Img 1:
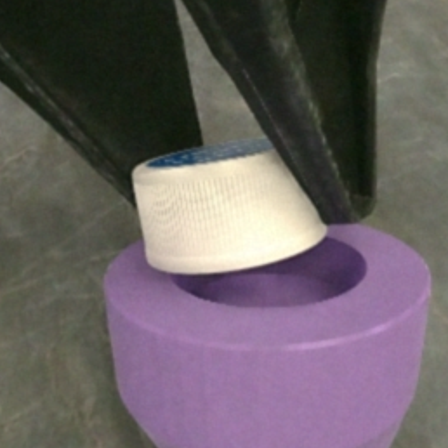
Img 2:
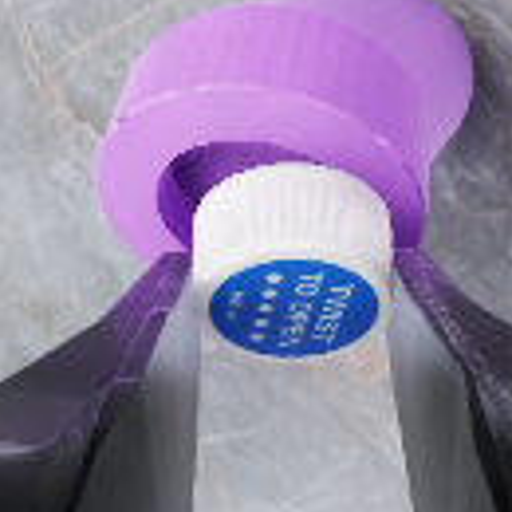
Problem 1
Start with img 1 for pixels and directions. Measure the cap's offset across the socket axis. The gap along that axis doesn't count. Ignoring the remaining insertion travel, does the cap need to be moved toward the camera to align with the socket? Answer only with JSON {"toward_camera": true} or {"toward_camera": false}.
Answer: {"toward_camera": true}
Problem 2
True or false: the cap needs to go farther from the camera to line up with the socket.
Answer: False
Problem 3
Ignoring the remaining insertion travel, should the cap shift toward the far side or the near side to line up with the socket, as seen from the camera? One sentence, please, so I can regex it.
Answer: It should shift toward the near side.
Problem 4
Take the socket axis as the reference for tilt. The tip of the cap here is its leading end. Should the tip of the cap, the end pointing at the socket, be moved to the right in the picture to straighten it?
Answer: No
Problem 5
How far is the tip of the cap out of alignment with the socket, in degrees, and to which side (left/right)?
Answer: 8 degrees, right
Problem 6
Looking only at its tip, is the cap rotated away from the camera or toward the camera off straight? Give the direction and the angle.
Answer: Toward the camera, 5°
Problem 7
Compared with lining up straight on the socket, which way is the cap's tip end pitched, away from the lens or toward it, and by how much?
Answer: Toward the lens, 5°
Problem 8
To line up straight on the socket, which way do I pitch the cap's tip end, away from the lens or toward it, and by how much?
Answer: Away from the lens, 5°
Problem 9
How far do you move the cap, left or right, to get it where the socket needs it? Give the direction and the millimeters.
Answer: 5.0 mm right
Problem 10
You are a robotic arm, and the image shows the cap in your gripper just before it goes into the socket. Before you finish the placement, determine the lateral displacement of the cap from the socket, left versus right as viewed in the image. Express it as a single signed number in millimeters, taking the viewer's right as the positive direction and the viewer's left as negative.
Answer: -5.0 mm
